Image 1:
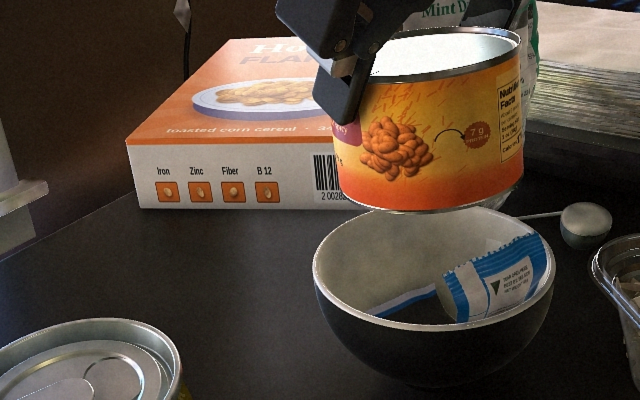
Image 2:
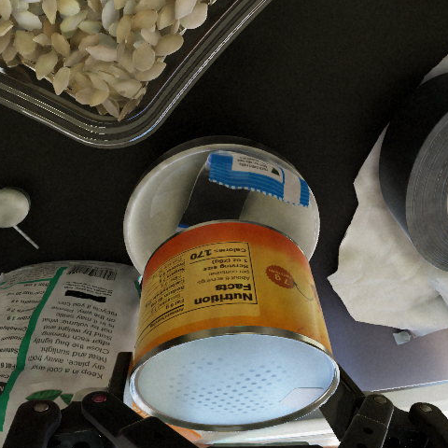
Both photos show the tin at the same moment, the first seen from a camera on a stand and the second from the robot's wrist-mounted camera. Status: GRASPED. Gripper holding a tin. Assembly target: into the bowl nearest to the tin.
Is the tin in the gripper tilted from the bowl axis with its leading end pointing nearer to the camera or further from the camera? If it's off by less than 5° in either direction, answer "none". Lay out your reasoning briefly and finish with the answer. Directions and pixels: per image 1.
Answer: If it were straight, the tin would be seen about 65° from end-on
It's seen about 68° from end-on
Its rear end leans 68 - 65 = 3° further from the camera, so its leading end points nearer to the camera
So: none

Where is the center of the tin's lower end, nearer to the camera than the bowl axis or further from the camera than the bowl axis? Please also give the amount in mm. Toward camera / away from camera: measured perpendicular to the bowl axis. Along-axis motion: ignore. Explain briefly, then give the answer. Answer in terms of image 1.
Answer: Image 1: leading end at (429, 176), bowl at (431, 255)
Image 2: leading end at (227, 286), bowl at (223, 238)
Let g be the gap along the axis, d the offset away from image 1's camera, and s the offset to the right in image 1
s ≈ 0.2 mm
In image 1 it looks 36.7 mm out along the axis: 0.85 g + 0.52 d = 36.7
In image 2 it looks -0.6 mm across the axis (right is positive): -0.87 d - 0.49 s = -0.6
Solving: g = 42.8 mm, d = 0.6 mm
So: Further, 0.6 mm

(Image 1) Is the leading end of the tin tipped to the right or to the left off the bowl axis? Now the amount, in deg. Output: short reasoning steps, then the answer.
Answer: Leading end at (429, 176)
50 mm back along its center line: (420, 70)
If it were straight, that would be at (427, 71)
The difference has a component of 7.5 px to the left
At about 2.33 px/mm, that's 7.5 / 2.33 = 3.2 mm
Its rear end leans asin(3.2 / 50) = 4° that way, so its leading end points to the right
So: Right, 4°

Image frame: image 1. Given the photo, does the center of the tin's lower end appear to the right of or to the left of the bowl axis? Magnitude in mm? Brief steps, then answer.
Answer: Leading end at (429, 176), bowl at (431, 255)
Gap along the axis ≈ 42.6 mm
Pushed straight in, it lands at (431, 255)
Its miss has a component of 0.5 px to the right
Scale that way ≈ 2.08 px/mm
Offset = 0.5 / 2.08 = 0.2 mm
So: Right, 0.2 mm
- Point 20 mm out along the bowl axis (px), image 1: (430, 219)
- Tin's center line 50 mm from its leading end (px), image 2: (233, 375)
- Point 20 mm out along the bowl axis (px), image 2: (225, 258)
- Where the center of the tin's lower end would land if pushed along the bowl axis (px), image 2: (222, 238)

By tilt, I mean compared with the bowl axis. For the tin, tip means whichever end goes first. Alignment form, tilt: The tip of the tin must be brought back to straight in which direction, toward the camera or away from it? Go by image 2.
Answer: The tip must be brought back 5° away from the camera.

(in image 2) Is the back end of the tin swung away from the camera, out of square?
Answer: Yes
